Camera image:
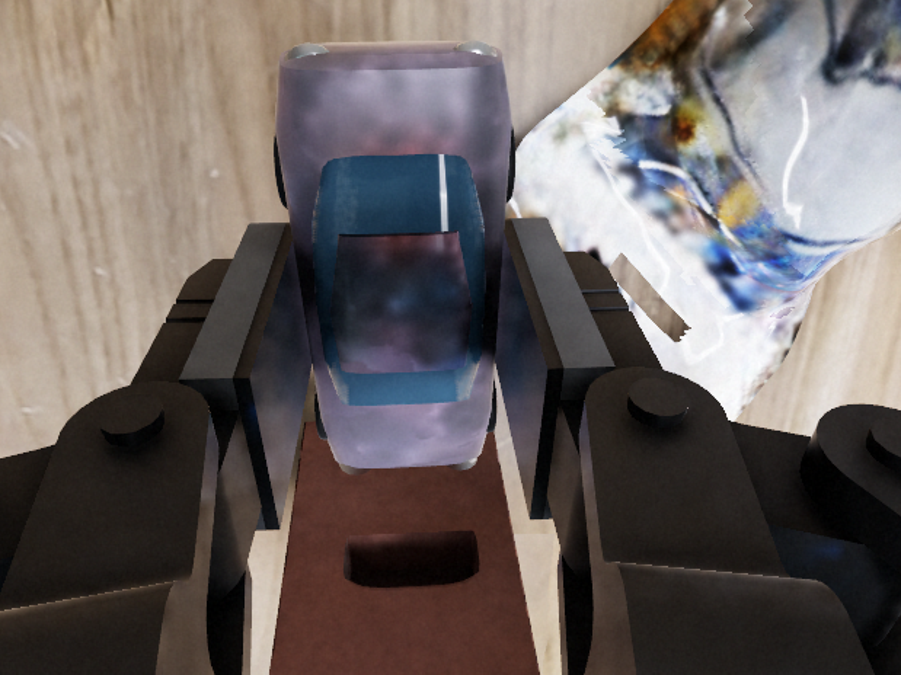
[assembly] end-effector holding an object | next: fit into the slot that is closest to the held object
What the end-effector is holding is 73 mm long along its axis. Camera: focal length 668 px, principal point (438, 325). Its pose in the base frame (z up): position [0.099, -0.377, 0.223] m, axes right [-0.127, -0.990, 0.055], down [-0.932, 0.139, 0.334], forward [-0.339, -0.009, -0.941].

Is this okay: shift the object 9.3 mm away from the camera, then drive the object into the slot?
No. Tilt the object's rear end 3.6° away from the camera, pivoting on its leading end. Then make that move, and slide it straight in.
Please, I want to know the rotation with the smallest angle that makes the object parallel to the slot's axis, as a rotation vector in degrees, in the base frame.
[1, 4, 0]
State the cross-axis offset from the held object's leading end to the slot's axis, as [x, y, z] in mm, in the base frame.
[2.5, -0.2, -8.9]
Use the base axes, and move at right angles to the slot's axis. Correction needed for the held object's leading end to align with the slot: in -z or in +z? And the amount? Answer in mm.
-z, 8.9 mm
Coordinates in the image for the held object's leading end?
(408, 462)
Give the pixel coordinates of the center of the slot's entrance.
(411, 558)
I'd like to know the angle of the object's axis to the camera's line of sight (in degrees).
39.7°
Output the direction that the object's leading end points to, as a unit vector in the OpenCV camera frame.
[0.00, 0.78, 0.63]
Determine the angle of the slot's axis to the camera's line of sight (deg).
35.6°
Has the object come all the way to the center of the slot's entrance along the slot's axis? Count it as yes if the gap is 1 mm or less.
No
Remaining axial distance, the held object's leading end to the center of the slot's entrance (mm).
41.1 mm
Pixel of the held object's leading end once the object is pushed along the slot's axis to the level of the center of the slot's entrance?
(412, 595)
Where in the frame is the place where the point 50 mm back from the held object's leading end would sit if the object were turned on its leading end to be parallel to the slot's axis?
(400, 206)
